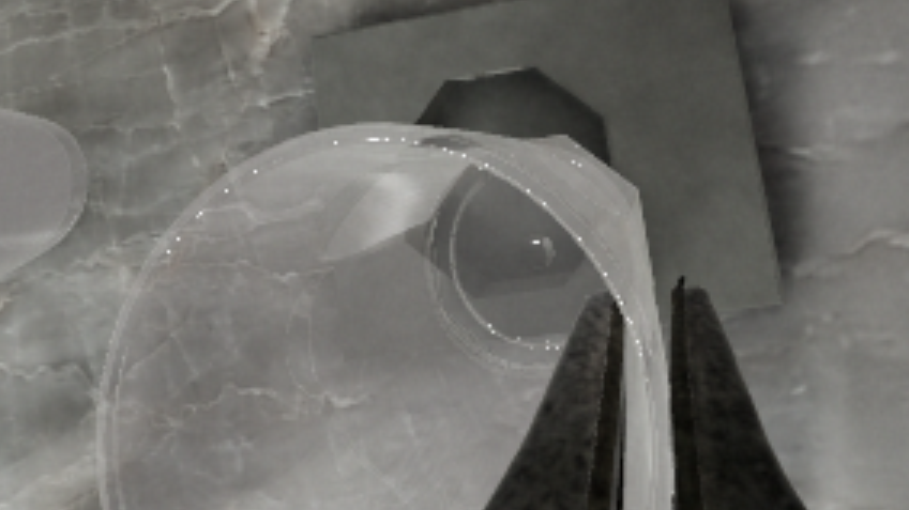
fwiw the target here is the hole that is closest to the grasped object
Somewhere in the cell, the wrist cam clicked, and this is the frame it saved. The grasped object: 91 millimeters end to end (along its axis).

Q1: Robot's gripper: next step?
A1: Move the grasped object 11 mm left and 19 mm up in the image. Then slide it straight in.
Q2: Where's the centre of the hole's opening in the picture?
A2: [503, 180]
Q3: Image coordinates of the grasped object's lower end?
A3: [539, 250]
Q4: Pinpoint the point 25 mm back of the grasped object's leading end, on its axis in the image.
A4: [512, 278]
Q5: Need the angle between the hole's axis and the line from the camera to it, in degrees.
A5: 20
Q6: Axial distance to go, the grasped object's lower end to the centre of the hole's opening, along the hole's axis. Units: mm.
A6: Hard to tell at this size: probably 0 to 15 mm. A closer look would settle it.
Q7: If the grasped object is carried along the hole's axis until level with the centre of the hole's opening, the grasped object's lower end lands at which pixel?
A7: [540, 248]
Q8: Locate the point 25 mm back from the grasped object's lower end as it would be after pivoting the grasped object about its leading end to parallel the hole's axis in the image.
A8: [513, 278]
